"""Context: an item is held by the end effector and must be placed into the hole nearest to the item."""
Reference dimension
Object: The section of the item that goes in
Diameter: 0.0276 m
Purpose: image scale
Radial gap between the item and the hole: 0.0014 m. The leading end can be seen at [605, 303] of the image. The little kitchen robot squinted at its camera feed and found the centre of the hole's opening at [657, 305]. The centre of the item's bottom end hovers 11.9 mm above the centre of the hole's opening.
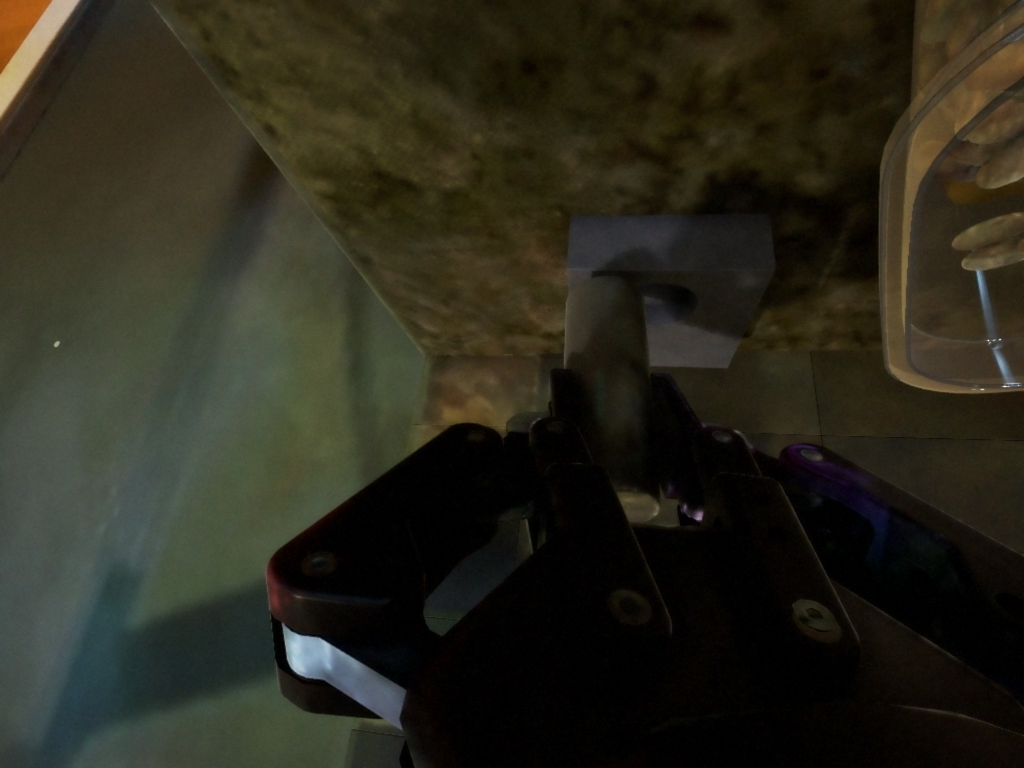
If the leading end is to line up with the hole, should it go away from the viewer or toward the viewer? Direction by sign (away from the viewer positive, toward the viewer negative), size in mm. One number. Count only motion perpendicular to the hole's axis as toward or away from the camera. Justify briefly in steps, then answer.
Leading end at [605, 303], hole at [657, 305]
Gap along the axis ≈ 11.9 mm
Pushed straight in, it lands at [606, 275]
Its miss has a component of 30.9 px toward the viewer
Scale that way ≈ 1.5 px/mm
Offset = 30.9 / 1.5 = 20.6 mm
Final answer: 20.6
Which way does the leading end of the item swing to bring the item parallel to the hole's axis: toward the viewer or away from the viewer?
toward
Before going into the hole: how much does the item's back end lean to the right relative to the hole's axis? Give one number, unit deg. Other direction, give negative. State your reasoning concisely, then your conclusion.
Leading end at [605, 303]
50 mm back along its center line: [607, 423]
If it were straight, that would be at [599, 435]
The difference has a component of 9.0 px to the right
At about 3.25 px/mm, that's 9.0 / 3.25 = 2.8 mm
Its back end leans asin(2.8 / 50) = 3° that way, so its leading end points to the left
Final answer: 3
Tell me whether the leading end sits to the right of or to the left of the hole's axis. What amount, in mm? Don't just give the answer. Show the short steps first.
Leading end at [605, 303], hole at [657, 305]
Gap along the axis ≈ 11.9 mm
Pushed straight in, it lands at [606, 275]
Its miss has a component of 51.6 px to the left
Scale that way ≈ 2.71 px/mm
Offset = 51.6 / 2.71 = 19.0 mm
Final answer: left, 19.0 mm
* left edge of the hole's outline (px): [617, 305]
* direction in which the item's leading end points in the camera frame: [0.08, -0.82, 0.57]
